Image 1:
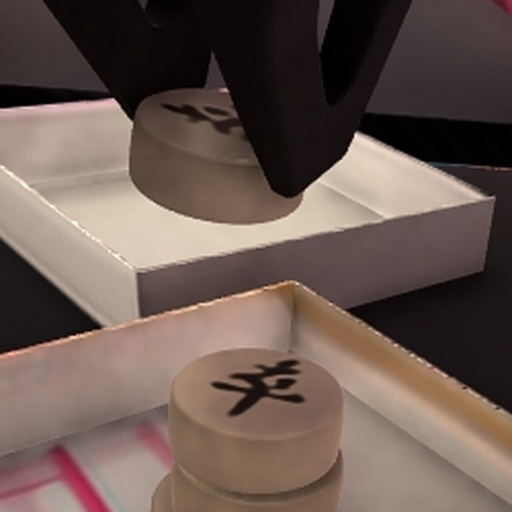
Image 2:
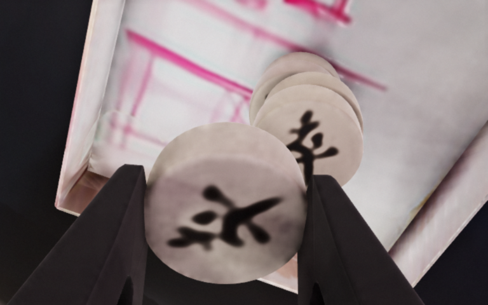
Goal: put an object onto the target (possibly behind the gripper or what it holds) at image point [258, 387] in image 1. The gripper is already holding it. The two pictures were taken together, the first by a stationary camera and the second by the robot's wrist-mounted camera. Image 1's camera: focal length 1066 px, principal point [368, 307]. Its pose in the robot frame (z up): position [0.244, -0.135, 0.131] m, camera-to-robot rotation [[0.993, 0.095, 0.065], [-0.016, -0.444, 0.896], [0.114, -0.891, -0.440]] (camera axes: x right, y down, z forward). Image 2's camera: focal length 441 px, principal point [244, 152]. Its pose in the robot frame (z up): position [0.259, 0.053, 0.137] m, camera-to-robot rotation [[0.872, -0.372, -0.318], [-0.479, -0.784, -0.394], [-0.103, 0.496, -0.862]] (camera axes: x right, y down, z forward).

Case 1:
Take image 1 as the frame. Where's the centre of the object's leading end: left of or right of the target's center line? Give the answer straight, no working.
Left

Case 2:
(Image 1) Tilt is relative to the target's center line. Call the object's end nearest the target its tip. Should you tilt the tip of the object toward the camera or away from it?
toward

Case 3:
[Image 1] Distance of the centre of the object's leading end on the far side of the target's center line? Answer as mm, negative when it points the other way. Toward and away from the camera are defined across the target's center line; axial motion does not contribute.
+14.3

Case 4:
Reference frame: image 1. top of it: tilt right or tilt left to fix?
left
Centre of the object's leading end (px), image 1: [216, 185]
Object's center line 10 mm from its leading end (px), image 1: [226, 124]
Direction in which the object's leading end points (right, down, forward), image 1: [-0.21, 0.84, 0.49]
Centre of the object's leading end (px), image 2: [226, 187]
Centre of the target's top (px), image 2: [305, 153]
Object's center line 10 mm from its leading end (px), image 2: [225, 224]
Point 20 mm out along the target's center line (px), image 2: [307, 204]
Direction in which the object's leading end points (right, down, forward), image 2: [-0.02, -0.51, 0.86]
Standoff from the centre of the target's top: 26.5 mm
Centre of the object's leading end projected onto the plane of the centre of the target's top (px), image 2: [242, 121]
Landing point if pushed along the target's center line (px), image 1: [208, 339]
